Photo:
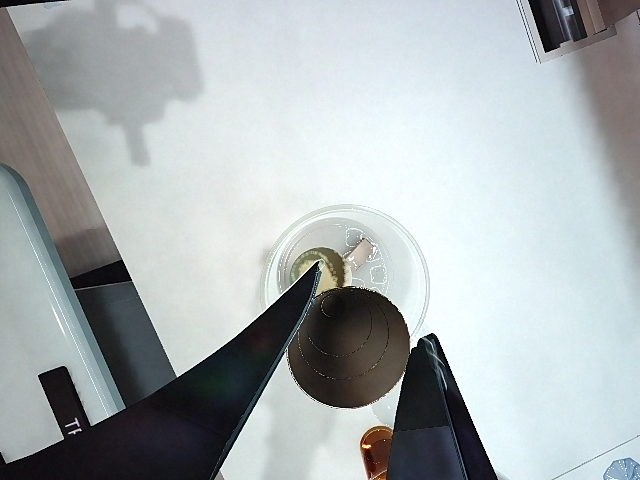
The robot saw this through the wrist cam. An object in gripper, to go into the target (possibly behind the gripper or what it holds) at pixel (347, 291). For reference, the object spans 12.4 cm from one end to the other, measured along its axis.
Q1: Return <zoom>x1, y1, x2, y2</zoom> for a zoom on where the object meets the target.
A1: <zoom>140, 70, 480, 410</zoom>
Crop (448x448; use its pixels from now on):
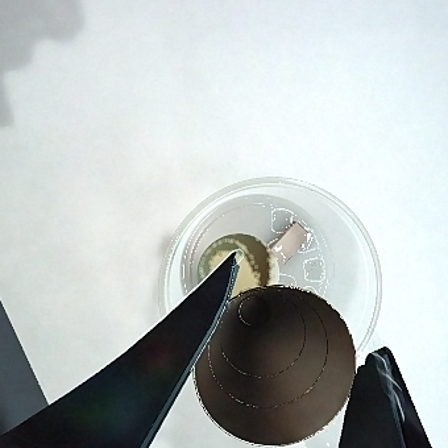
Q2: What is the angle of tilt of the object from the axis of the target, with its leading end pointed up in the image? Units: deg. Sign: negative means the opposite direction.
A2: 0
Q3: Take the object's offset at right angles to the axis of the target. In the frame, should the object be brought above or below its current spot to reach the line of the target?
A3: Below
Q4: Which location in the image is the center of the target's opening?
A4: (273, 291)
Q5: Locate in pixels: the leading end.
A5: (238, 274)
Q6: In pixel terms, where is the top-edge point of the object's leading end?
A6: (238, 233)
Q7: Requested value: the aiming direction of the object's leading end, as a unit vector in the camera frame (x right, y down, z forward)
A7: [-0.08, -0.05, 1.00]
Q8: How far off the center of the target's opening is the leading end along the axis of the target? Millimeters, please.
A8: Can't tell exactly from this far: probably 2 to 26 mm. A closer look would help.
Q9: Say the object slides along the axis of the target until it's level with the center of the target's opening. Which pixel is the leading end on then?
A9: (237, 272)
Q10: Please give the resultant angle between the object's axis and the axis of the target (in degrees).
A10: 1 degree
